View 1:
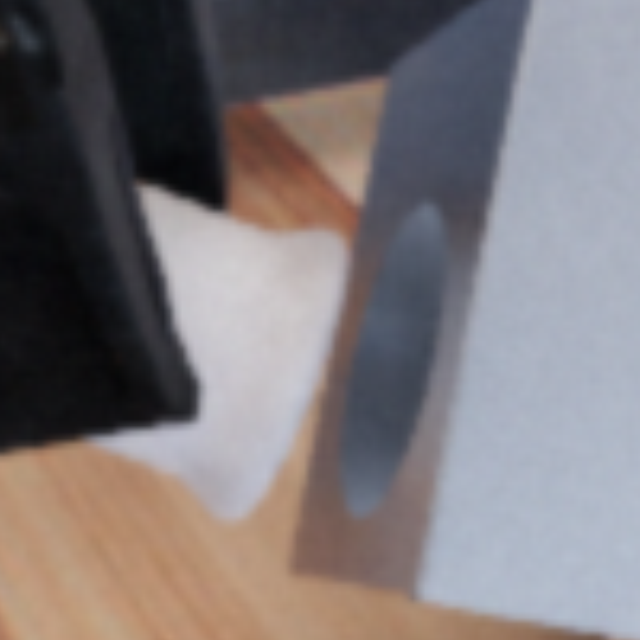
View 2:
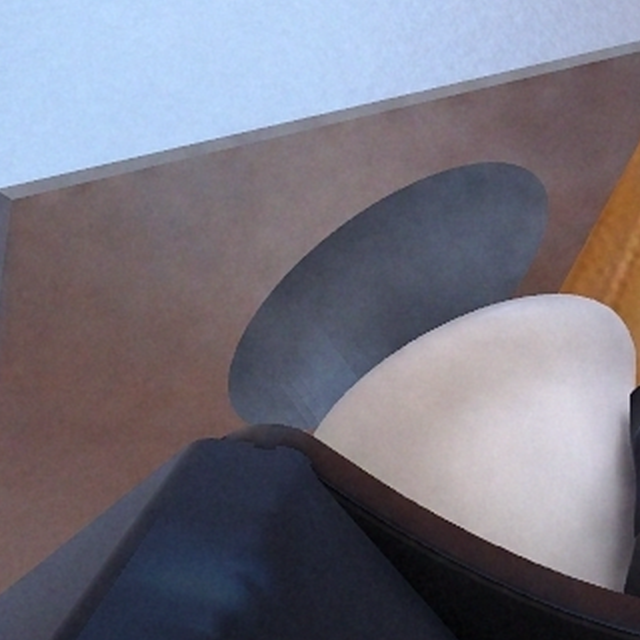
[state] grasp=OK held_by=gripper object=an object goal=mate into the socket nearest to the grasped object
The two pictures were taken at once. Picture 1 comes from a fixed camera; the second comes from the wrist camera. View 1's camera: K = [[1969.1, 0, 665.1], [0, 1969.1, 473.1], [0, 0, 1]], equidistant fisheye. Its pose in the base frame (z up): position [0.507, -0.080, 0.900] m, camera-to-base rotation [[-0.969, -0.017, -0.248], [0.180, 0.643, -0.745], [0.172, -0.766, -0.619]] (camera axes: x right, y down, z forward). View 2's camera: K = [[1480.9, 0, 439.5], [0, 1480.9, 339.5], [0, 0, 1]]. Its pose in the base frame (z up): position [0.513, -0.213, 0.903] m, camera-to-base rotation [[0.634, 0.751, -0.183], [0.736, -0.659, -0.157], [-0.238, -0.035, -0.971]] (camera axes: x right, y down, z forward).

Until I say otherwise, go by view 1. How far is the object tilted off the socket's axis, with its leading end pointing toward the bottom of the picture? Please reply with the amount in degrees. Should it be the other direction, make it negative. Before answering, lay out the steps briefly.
Leading end at (289, 380)
10 mm back along its center line: (196, 344)
If it were straight, that would be at (192, 358)
The difference has a component of 15.0 px toward the top of the picture
At about 10.29 px/mm, that's 15.0 / 10.29 = 1.5 mm
Its tail end leans asin(1.5 / 10) = 9° that way, so its leading end points toward the bottom of the picture
Answer: 9
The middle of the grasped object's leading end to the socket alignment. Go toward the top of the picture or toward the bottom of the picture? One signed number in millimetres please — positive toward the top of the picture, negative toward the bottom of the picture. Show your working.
Leading end at (289, 380), socket at (390, 359)
Gap along the axis ≈ 8.1 mm
Pushed straight in, it lands at (367, 397)
Its miss has a component of 42.2 px toward the bottom of the picture
Scale that way ≈ 10.18 px/mm
Offset = 42.2 / 10.18 = 4.1 mm
Answer: 4.1
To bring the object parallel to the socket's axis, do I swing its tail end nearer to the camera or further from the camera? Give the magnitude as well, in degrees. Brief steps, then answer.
If it were straight, the object would be seen about 78° from end-on
It's seen about 80° from end-on
Its tail end leans 80 - 78 = 2° further from the camera, so its leading end points nearer to the camera
Answer: 2° nearer
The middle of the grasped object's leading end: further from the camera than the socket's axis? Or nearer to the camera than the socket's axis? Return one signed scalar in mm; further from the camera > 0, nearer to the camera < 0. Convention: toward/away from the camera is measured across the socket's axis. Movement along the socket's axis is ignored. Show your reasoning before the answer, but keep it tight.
View 1: leading end at (289, 380), socket at (390, 359)
View 2: leading end at (461, 407), socket at (394, 304)
Let g be the gap along the axis, d the offset away from view 1's camera, and s the offset downward in view 1
s ≈ 4.1 mm
In view 1 it looks 9.2 mm out along the axis: 0.97 g + 0.25 d = 9.2
In view 2 it looks -0.8 mm across the axis (right is positive): -0.7 d + 0.72 s = -0.8
Solving: g = 8.1 mm, d = 5.4 mm
Answer: 5.4
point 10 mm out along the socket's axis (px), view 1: (291, 337)
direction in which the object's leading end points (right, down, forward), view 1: [0.87, 0.34, 0.37]
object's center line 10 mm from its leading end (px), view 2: (517, 504)
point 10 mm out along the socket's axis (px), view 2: (463, 394)
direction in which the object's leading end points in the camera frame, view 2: [-0.44, -0.76, 0.48]
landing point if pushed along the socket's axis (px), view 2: (408, 337)
